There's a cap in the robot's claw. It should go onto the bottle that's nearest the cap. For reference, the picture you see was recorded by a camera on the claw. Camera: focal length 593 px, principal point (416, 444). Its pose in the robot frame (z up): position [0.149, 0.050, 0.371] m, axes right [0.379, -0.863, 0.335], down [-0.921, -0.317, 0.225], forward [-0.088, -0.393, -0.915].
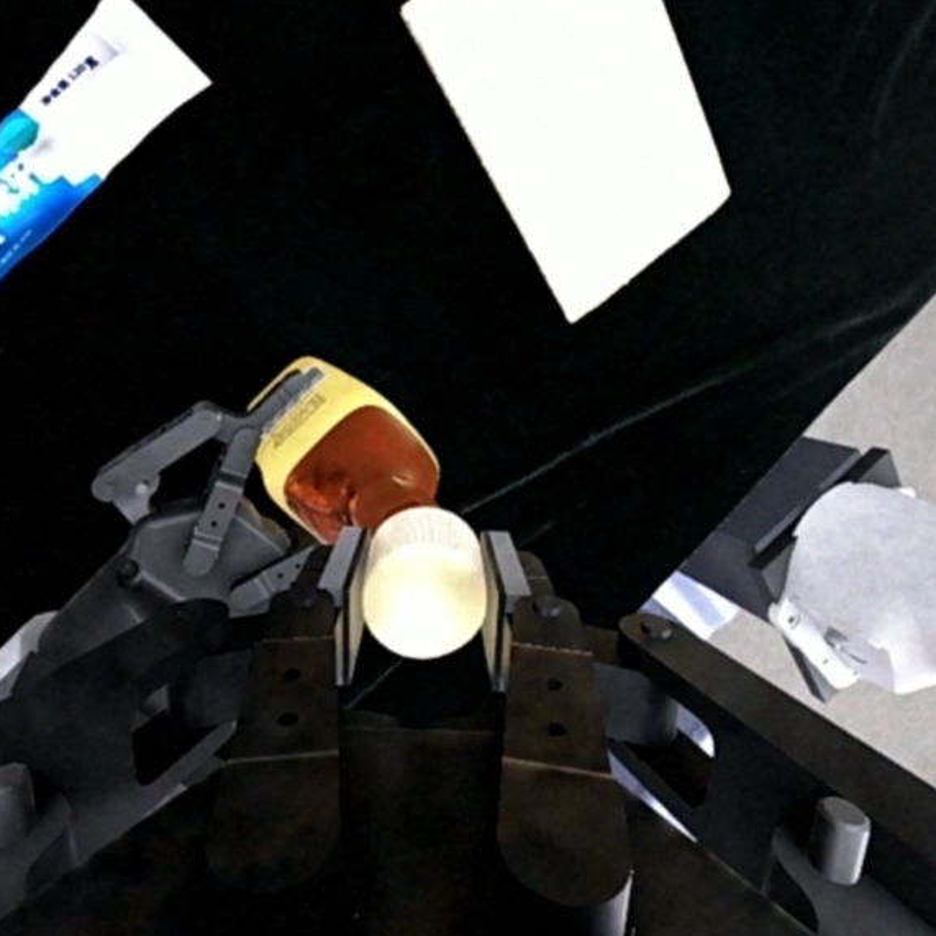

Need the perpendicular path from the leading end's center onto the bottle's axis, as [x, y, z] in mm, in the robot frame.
[0.6, -1.9, 0.0]
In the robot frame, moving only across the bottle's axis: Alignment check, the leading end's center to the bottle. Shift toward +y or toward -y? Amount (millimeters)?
-y, 2 mm
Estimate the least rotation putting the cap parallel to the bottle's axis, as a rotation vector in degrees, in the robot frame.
[20, 8, 0]
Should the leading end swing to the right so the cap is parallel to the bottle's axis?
No
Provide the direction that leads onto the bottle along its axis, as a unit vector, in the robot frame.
[0.00, 0.00, -1.00]
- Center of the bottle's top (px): (410, 533)
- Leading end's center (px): (426, 559)
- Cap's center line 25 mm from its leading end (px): (424, 603)
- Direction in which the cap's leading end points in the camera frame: [0.03, -0.23, 0.97]
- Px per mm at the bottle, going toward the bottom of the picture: 3.1
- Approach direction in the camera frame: [-0.33, -0.22, 0.92]
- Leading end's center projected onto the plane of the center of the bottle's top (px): (404, 534)
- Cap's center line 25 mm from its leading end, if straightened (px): (463, 601)
